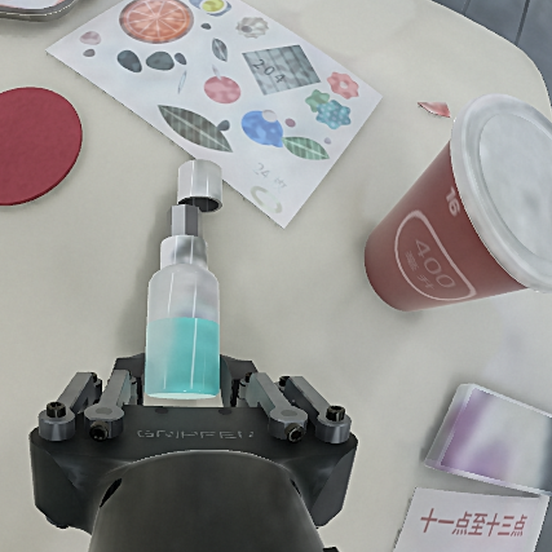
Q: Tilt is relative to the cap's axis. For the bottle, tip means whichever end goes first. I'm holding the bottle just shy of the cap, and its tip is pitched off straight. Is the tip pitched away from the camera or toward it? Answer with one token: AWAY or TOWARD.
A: AWAY
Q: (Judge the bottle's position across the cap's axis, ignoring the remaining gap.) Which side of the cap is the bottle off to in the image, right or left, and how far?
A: Left, 8.7 mm
